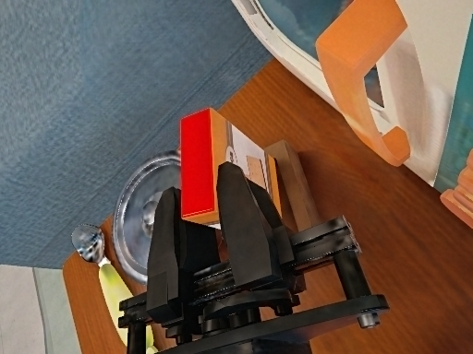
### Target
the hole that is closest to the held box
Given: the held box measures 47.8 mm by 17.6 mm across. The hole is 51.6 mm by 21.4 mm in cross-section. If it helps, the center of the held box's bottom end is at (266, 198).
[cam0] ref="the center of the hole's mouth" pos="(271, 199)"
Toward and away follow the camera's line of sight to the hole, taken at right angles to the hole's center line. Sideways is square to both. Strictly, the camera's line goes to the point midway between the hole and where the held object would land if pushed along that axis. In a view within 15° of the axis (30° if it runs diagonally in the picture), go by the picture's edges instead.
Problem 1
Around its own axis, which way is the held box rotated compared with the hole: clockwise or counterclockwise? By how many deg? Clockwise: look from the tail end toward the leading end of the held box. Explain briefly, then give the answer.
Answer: Across its leading end, its midline runs from (262, 162) to (271, 236)
Matched to the hole, that would run from (257, 164) to (276, 235)
So it's rolled about 9° clockwise
Answer: clockwise, 9 deg
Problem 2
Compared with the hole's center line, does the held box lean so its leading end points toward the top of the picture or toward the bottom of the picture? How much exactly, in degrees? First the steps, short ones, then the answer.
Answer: Leading end at (266, 198)
50 mm back along its center line: (224, 175)
If it were straight, that would be at (224, 177)
The difference has a component of 1.1 px toward the top of the picture
At about 2.08 px/mm, that's 1.1 / 2.08 = 0.5 mm
Its tail end leans asin(0.5 / 50) = 1° that way, so its leading end points toward the bottom of the picture
Answer: down, 1 deg
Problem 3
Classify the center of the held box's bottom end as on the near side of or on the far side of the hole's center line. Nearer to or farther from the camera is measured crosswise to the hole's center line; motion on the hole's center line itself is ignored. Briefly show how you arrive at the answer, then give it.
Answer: Leading end at (266, 198), hole at (271, 199)
Gap along the axis ≈ 2.8 mm
Pushed straight in, it lands at (268, 199)
Its miss has a component of 3.1 px to the far side
Scale that way ≈ 1.46 px/mm
Offset = 3.1 / 1.46 = 2.1 mm
Answer: far side
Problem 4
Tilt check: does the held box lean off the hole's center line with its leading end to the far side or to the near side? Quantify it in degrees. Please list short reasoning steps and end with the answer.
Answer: If it were straight, the held box would be seen about 26° from end-on
It's seen about 27° from end-on
Its tail end leans 27 - 26 = 1° to the far side, so its leading end points to the near side
Answer: near side, 1 deg
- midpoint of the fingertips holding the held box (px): (212, 187)
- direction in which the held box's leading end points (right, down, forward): [0.49, 0.27, 0.83]
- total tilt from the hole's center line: 1 deg
